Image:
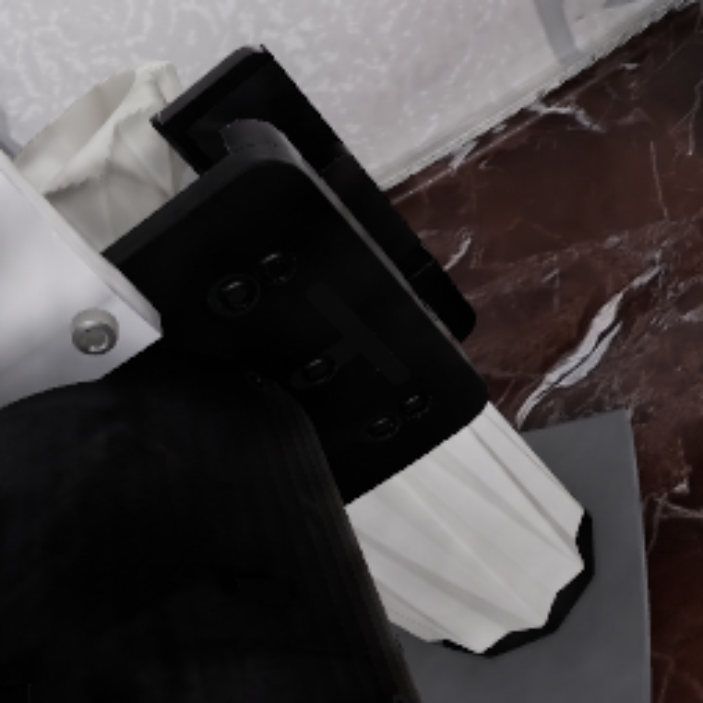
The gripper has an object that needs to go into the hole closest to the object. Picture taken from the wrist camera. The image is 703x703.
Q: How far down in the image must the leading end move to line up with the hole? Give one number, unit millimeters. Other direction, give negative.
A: -4.9

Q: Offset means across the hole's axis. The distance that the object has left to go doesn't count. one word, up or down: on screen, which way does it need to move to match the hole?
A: up

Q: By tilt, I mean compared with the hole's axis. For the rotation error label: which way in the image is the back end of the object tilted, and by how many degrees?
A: Left, 7°

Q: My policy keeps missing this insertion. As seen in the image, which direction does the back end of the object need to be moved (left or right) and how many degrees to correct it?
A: Right, 7 degrees

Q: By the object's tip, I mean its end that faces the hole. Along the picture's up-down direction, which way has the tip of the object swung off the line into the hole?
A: Downward
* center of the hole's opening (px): [494, 560]
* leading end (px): [492, 560]
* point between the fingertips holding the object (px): [110, 190]
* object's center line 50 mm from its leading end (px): [436, 516]
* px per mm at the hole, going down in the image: 2.1

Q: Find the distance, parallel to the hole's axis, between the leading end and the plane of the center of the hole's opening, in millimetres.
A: Unclear at this size: roughly 0 to 30 mm. A closer look would help.
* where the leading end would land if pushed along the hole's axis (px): [503, 568]
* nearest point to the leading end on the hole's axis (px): [483, 552]
